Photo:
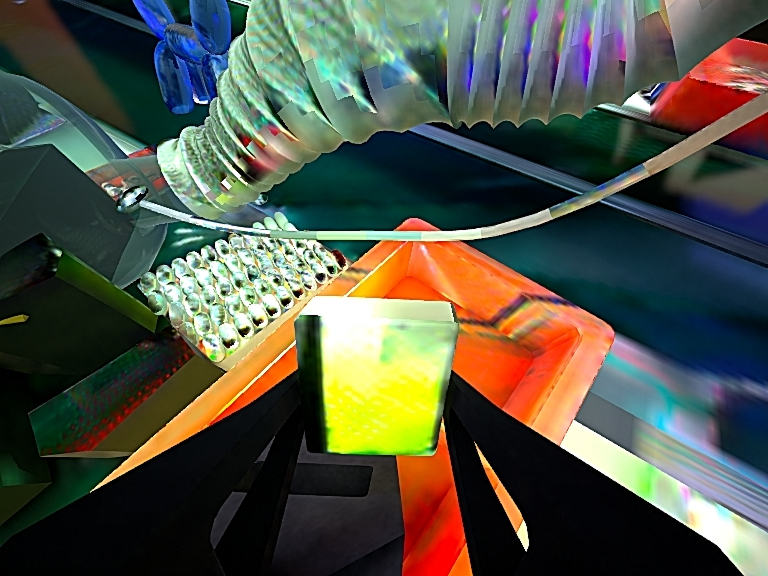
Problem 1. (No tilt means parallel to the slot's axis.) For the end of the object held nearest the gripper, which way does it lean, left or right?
left

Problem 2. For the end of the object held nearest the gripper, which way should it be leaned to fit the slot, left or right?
right

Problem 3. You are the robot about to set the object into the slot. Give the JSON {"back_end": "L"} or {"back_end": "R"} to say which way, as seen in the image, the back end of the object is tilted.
{"back_end": "L"}

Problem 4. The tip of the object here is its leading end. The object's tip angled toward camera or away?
away

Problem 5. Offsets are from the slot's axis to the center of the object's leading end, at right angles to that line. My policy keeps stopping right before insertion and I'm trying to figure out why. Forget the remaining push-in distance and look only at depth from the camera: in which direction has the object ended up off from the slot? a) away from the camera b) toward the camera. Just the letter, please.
b

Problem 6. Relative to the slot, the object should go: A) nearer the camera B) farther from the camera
B

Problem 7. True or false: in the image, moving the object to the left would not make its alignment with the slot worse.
True
